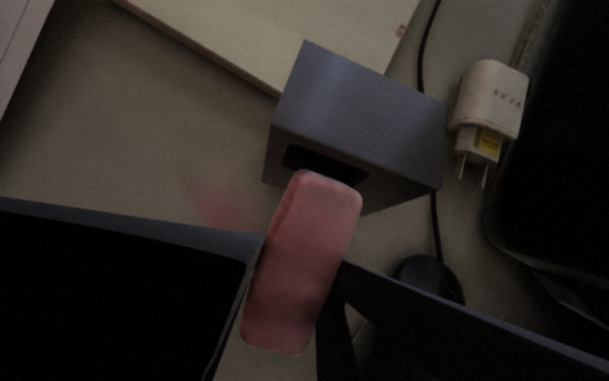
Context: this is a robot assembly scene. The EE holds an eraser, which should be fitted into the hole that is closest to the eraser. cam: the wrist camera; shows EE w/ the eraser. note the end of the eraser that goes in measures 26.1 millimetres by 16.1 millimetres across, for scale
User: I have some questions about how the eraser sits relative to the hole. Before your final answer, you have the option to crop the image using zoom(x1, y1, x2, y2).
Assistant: zoom(150, 1, 530, 381)
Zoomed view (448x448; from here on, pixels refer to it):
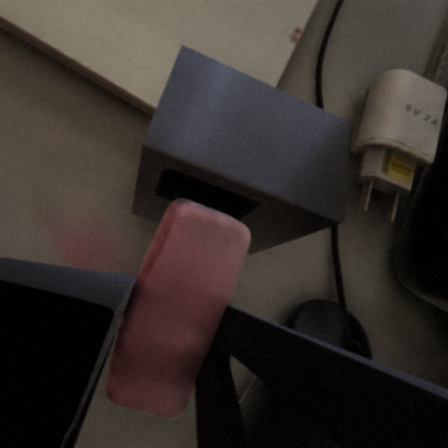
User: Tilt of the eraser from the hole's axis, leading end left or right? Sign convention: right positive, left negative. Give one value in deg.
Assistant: 6.2
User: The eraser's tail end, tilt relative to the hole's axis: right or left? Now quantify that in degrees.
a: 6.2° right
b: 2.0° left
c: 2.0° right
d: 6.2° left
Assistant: d
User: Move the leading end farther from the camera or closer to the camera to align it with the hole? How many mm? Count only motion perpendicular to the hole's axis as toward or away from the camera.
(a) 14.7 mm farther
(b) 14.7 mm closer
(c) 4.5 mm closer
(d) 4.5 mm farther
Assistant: d
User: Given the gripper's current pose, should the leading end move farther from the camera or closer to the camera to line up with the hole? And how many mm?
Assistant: farther, 4.5 mm
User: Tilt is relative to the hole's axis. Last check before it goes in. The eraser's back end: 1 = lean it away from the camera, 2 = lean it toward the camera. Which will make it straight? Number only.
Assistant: 2
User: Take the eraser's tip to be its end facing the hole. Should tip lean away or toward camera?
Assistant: away
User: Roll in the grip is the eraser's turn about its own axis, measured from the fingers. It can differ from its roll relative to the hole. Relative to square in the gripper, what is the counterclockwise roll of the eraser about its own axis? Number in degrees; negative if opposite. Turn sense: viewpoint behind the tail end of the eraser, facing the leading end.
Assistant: -0.7
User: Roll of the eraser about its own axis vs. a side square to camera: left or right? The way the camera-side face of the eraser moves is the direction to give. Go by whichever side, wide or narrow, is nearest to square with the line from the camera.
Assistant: right
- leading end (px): (211, 209)
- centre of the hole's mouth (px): (203, 198)
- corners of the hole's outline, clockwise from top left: (163, 165), (263, 203), (233, 223), (153, 194)
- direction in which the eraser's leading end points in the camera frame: [0.34, -0.93, -0.15]
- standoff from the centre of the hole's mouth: 4.8 mm
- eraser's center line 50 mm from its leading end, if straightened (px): (157, 422)
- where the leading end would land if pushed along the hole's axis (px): (215, 194)
